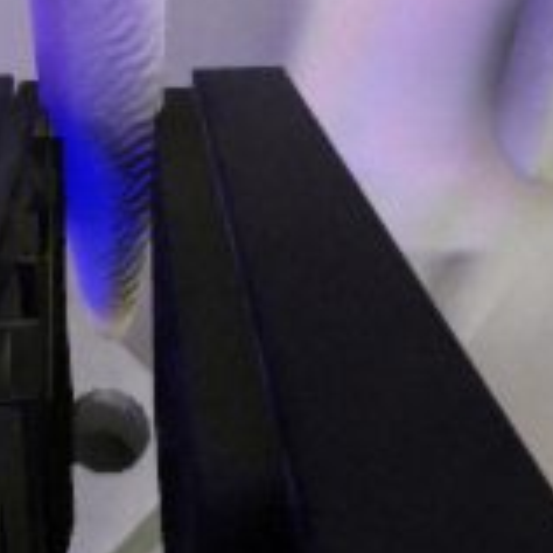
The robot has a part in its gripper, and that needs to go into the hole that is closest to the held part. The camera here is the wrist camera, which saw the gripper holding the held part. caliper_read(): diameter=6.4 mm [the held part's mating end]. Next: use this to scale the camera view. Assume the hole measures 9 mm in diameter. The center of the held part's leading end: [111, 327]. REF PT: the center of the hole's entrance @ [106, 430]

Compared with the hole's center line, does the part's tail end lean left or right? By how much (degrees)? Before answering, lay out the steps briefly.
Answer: Leading end at [111, 327]
30 mm back along its center line: [104, 137]
If it were straight, that would be at [137, 167]
The difference has a component of 37.6 px left
At about 14.44 px/mm, that's 37.6 / 14.44 = 2.6 mm
Its tail end leans asin(2.6 / 30) = 5° that way, so its leading end points right
Final answer: Left, 5°

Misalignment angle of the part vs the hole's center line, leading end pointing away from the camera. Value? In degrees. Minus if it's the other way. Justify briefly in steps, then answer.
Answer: If it were straight, the part would be seen about 22° from end-on
It's seen about 26° from end-on
Its tail end leans 26 - 22 = 4° farther from the camera, so its leading end points closer to the camera
Final answer: -4

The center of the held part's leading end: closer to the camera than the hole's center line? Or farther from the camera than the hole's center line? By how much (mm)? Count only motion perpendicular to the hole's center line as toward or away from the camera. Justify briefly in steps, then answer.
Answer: Leading end at [111, 327], hole at [106, 430]
Gap along the axis ≈ 16.6 mm
Pushed straight in, it lands at [102, 385]
Its miss has a component of 43.8 px farther from the camera
Scale that way ≈ 9.29 px/mm
Offset = 43.8 / 9.29 = 4.7 mm
Final answer: Farther, 4.7 mm

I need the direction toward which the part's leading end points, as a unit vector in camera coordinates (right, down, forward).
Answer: [0.05, 0.54, 0.84]
